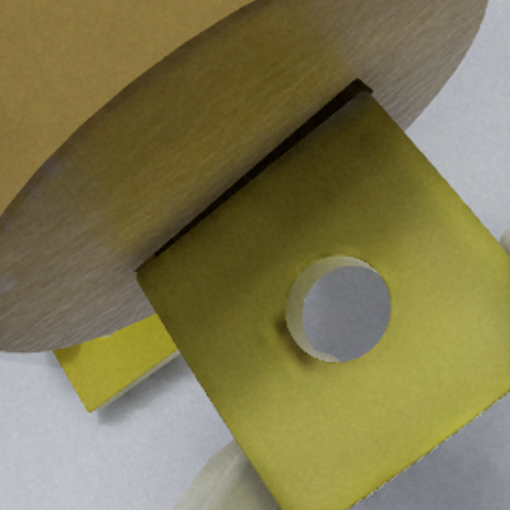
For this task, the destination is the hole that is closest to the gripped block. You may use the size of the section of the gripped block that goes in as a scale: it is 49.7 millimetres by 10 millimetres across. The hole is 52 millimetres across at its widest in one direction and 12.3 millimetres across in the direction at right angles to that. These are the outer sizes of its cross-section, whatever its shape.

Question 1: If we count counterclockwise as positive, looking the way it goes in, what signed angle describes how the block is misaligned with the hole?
-9°
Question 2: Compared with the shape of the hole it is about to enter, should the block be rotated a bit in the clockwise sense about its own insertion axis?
No
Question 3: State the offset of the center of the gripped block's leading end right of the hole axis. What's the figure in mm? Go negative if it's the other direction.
-0.3
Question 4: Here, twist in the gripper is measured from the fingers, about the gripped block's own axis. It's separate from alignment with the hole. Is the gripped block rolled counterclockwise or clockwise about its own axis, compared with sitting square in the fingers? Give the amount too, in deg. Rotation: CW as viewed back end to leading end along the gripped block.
8° clockwise
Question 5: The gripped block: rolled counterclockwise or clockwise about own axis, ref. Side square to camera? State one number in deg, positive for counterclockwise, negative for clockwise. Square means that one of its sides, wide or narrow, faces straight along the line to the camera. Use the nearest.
7
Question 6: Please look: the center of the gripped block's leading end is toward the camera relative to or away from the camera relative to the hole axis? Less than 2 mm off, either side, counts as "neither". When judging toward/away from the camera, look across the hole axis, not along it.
toward
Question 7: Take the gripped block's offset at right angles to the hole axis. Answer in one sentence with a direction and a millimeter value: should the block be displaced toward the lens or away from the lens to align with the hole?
It should be displaced 2.9 mm away from the lens.
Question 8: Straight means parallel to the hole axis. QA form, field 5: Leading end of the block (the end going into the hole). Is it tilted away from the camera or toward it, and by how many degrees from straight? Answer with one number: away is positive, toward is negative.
10°
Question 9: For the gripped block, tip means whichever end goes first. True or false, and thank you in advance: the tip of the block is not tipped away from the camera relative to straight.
False
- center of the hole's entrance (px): (251, 182)
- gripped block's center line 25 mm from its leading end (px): (342, 309)
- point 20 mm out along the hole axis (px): (319, 275)
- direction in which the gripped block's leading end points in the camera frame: [-0.55, -0.72, 0.42]
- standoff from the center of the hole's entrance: 2.8 mm
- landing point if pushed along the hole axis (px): (247, 179)
